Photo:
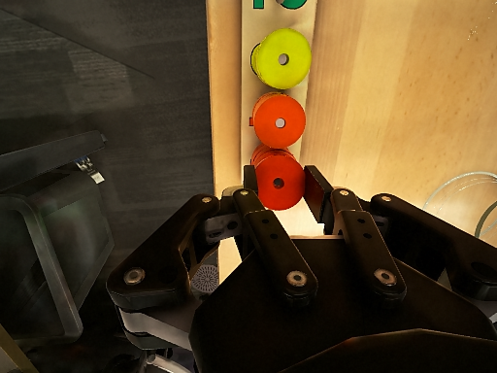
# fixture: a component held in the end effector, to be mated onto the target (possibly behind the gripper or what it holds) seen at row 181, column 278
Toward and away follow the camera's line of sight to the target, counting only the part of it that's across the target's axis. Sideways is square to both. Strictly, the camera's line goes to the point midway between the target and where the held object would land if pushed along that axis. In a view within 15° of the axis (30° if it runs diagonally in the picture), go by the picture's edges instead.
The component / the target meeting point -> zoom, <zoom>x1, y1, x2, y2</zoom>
<zoom>240, 130, 340, 230</zoom>
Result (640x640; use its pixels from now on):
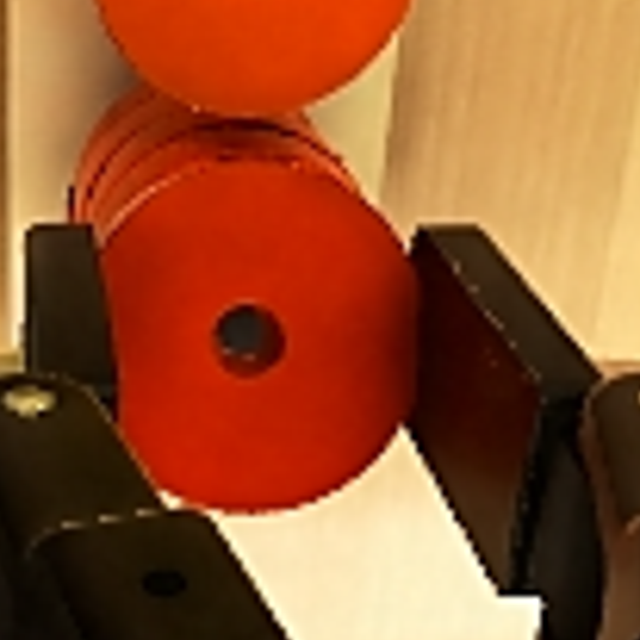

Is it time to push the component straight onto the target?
Not yet. Swing the component's back end 8 deg left and 17 deg away from the camera, pivoting on its leading end. Shift the component 1.0 mm right and 3.9 mm away from the camera. Then push it straight on.

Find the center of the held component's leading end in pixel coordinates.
[236, 332]

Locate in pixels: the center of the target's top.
[244, 330]

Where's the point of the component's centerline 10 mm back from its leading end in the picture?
[253, 339]

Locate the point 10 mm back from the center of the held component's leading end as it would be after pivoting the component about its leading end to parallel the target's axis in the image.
[249, 370]

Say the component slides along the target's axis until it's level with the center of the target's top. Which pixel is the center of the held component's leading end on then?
[226, 303]

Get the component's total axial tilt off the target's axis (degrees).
19 deg
